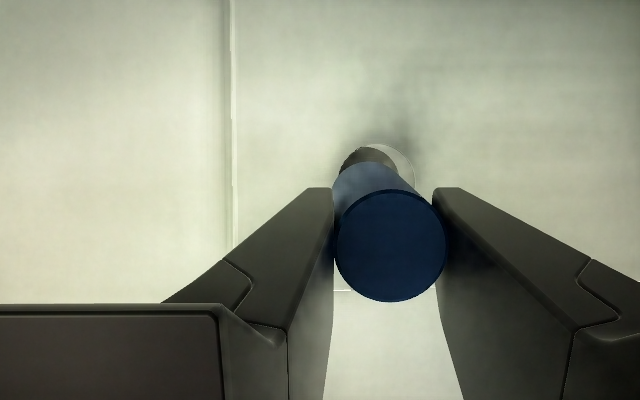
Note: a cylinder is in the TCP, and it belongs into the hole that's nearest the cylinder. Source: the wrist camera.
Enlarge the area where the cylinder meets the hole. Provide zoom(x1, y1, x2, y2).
zoom(280, 90, 510, 320)
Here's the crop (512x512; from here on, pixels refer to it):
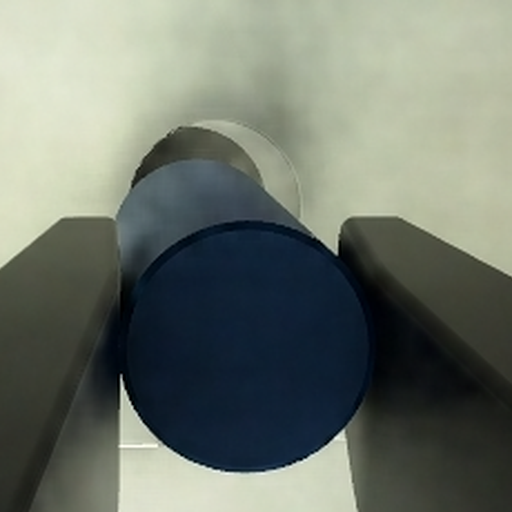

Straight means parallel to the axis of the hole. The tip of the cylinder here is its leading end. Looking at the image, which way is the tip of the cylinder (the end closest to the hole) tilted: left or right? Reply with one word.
right

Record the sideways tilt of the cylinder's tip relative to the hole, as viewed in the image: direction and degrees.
Right, 7°

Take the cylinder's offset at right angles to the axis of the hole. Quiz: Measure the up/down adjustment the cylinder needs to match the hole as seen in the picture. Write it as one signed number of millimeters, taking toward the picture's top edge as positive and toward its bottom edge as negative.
+3.5 mm

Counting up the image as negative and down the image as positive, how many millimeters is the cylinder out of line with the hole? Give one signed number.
+3.5 mm

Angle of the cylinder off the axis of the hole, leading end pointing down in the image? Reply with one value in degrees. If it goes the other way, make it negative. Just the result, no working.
-6

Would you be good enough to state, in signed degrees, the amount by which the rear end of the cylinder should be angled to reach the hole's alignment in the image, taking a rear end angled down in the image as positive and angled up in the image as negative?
-6°
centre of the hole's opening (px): [215, 206]
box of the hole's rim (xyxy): [131, 119, 298, 293]
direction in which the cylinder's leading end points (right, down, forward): [0.00, -0.13, 0.99]
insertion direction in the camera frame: [-0.12, -0.03, 0.99]

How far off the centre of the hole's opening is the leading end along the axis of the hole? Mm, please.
Unclear from nearly end-on: roughly 0 to 11 mm. A look from the side would settle it.
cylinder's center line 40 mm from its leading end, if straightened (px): [308, 263]
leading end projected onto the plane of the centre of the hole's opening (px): [184, 242]
